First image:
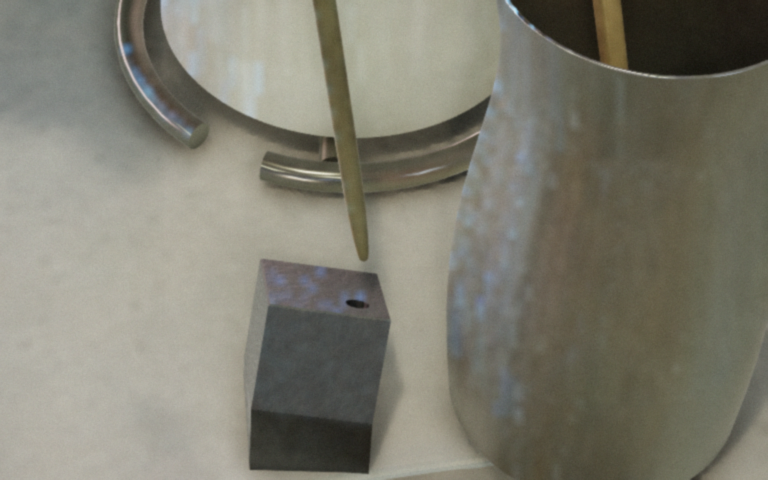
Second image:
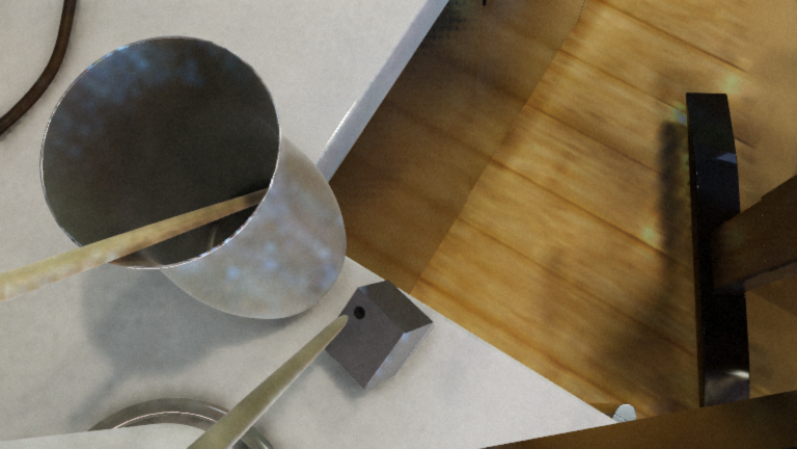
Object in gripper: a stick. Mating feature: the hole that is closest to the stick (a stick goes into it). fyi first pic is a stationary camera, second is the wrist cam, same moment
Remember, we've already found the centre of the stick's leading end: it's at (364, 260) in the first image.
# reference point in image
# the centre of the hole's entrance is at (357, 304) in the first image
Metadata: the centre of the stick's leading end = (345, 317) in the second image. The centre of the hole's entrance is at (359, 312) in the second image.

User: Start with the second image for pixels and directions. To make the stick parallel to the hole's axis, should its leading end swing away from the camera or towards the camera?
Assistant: Towards
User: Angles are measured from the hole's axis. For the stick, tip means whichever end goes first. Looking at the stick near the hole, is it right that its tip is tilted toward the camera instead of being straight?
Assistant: No
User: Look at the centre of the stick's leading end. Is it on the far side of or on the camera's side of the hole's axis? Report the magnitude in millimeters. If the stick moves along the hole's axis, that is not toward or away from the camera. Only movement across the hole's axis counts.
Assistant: Camera's side, 0.4 mm
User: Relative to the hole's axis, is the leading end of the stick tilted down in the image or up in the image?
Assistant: Up
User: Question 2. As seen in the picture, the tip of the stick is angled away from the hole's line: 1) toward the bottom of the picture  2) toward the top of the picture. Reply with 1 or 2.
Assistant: 2
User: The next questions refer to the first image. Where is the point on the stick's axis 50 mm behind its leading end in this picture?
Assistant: (339, 97)
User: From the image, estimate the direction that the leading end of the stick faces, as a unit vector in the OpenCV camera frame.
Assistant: [0.12, 0.82, 0.56]
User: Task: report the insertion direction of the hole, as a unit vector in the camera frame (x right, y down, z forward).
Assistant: [-0.17, 0.94, 0.29]
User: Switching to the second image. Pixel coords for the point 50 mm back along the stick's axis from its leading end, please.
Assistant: (323, 338)
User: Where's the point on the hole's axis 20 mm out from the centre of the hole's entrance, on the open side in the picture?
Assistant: (335, 320)
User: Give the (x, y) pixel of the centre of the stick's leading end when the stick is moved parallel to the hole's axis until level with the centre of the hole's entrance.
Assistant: (360, 312)
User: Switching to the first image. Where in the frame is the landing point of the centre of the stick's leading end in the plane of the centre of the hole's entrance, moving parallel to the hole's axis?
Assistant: (356, 304)
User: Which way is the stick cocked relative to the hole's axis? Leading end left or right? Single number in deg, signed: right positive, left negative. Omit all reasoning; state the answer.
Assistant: 15.4
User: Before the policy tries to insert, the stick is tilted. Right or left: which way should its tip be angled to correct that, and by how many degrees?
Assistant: Left, 15.4 degrees
